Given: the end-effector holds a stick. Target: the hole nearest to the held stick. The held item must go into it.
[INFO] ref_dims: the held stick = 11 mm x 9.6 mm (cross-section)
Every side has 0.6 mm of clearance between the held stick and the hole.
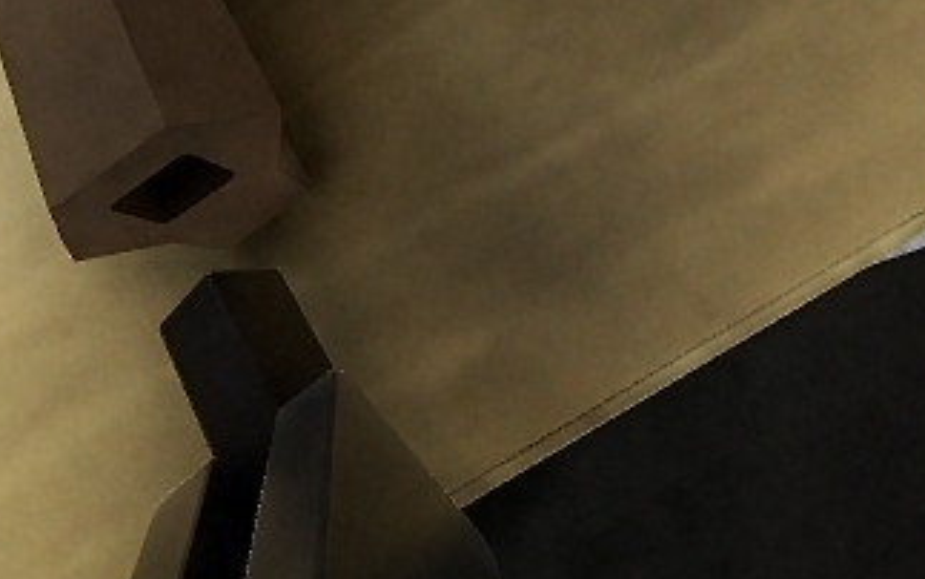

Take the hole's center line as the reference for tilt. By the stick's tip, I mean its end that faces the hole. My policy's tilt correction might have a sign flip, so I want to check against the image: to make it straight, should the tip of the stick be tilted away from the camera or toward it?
The tip should be tilted toward the camera.
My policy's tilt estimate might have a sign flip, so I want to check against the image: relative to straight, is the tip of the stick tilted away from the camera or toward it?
The tip is tilted away from the camera.
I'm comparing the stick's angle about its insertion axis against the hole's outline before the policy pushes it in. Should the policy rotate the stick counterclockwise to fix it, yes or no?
No.
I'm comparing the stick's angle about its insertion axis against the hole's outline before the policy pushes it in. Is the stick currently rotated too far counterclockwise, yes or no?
Yes.
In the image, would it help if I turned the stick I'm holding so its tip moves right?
Yes
